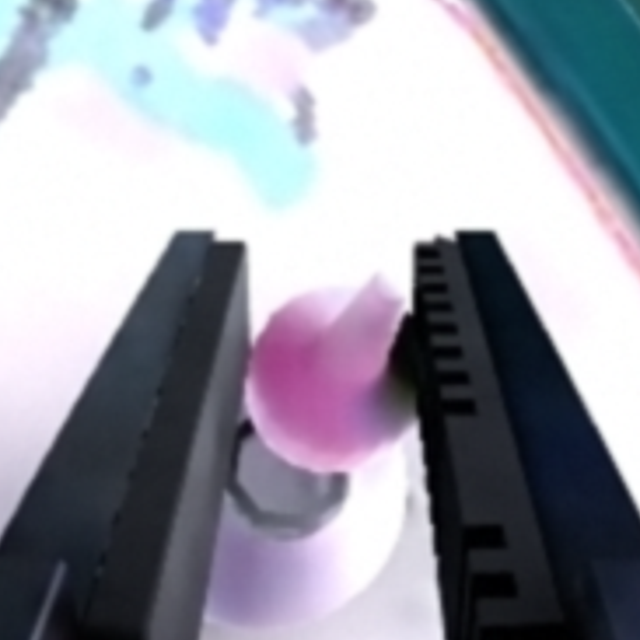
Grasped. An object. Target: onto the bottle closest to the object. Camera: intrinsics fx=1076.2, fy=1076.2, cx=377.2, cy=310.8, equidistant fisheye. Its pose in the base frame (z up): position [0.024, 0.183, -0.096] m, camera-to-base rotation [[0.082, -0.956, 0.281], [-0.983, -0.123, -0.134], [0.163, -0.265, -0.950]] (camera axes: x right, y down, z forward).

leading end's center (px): (328,390)
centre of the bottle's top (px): (284,466)
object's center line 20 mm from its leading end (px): (356,337)
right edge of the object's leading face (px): (412,392)
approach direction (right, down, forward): [-0.16, 0.27, 0.95]
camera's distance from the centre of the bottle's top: 10.5 cm
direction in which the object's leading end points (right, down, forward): [-0.16, 0.28, 0.95]
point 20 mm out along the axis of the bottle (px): (304,435)
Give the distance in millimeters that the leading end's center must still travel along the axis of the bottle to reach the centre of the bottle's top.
Hard to tell when looking along the axis: about 0 to 5 mm. A side view would settle it.
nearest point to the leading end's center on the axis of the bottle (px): (286,464)
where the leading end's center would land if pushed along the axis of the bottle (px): (326,394)
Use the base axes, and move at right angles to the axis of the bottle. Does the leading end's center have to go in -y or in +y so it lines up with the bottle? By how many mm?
3.3 mm +y
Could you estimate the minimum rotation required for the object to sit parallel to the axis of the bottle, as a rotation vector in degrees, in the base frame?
[0, -1, 0]
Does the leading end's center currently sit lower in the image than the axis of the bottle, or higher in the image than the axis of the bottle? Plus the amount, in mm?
7.4 mm higher
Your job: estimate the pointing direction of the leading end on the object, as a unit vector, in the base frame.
[-0.02, -0.01, -1.00]
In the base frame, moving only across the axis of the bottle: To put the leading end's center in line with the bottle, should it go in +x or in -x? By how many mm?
7.7 mm -x
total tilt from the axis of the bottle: 1°
